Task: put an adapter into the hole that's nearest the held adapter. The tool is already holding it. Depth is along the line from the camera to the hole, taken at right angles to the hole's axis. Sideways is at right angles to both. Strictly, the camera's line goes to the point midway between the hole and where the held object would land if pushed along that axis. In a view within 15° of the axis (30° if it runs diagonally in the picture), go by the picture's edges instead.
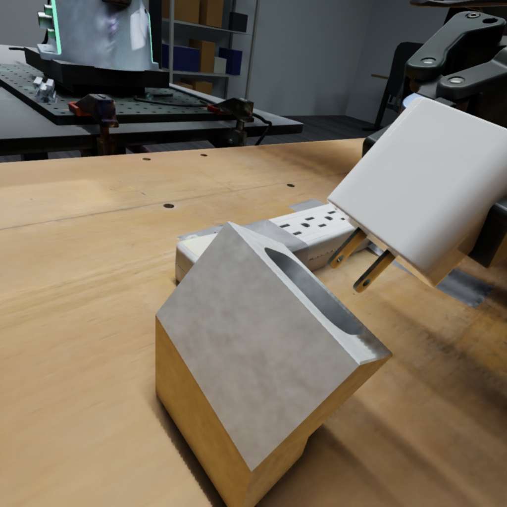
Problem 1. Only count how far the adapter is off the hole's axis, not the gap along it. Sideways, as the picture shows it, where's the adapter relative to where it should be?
Too far right

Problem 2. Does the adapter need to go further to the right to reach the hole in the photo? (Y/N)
N

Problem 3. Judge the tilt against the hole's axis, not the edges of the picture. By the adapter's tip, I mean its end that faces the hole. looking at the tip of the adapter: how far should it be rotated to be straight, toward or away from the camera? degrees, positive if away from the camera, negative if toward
+4°

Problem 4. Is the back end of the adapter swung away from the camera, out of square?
Yes

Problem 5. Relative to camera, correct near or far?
Far

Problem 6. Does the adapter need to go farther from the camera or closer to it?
Farther from the camera, by 3 mm.

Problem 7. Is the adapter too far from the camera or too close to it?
Too close to the camera, by 3 mm.
